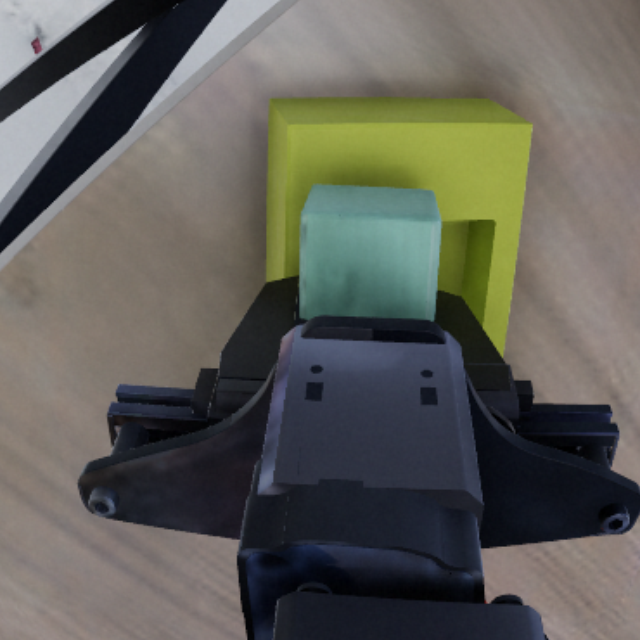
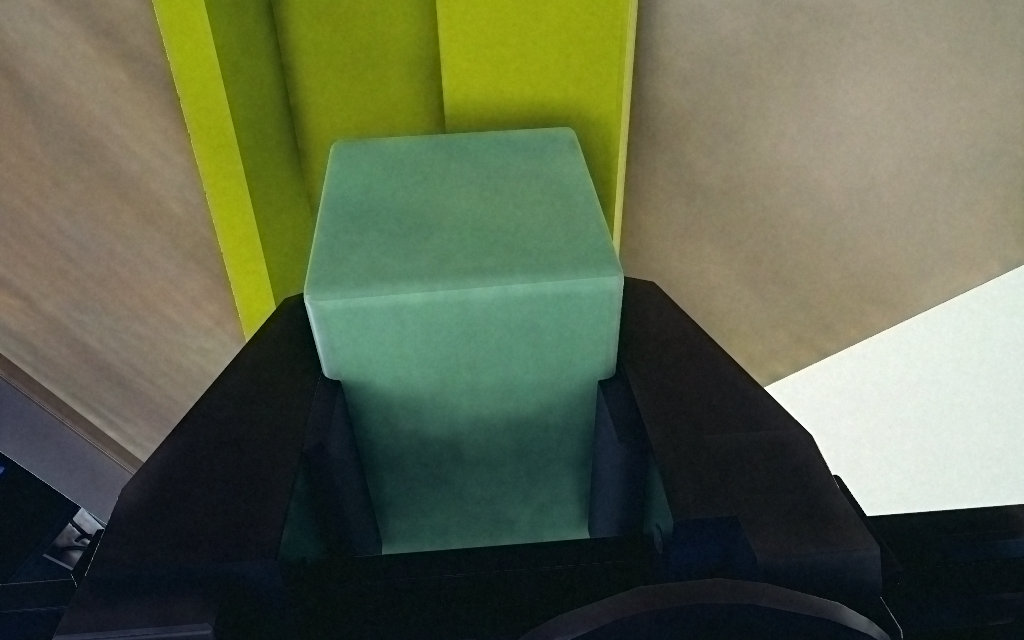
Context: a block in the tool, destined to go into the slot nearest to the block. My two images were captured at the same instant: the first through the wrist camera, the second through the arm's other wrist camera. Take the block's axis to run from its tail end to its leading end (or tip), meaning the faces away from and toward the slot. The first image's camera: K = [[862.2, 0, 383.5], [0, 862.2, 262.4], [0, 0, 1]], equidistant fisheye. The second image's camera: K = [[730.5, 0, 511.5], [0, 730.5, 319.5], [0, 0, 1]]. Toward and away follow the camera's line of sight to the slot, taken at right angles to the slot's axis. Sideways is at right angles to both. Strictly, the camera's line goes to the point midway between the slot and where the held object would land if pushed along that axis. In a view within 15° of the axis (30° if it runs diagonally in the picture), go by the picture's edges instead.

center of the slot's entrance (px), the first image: (427, 333)
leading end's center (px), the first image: (367, 308)
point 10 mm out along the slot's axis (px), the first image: (439, 351)
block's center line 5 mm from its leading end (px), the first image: (367, 315)
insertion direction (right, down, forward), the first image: [-0.27, -0.39, 0.88]
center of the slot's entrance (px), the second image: (349, 203)
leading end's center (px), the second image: (469, 328)
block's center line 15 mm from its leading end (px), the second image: (473, 405)
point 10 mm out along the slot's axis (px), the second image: (322, 234)
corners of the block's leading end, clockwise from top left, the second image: (327, 136), (577, 121), (564, 456), (395, 470)
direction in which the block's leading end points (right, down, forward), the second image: [-0.08, -0.65, 0.76]
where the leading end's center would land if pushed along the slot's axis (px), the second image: (484, 292)
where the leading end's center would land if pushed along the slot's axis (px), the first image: (358, 292)
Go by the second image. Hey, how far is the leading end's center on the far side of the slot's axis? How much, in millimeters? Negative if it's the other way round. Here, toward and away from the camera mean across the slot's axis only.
1.0
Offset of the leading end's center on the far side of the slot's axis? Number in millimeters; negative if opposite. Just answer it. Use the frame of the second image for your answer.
1.0
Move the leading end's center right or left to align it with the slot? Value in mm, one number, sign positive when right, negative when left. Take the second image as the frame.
-24.2
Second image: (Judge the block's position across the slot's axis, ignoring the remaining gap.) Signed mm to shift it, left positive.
24.2 mm
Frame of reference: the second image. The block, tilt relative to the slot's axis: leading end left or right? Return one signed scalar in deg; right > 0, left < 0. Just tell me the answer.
-16
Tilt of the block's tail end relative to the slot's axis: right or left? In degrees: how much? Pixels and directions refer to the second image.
16° right
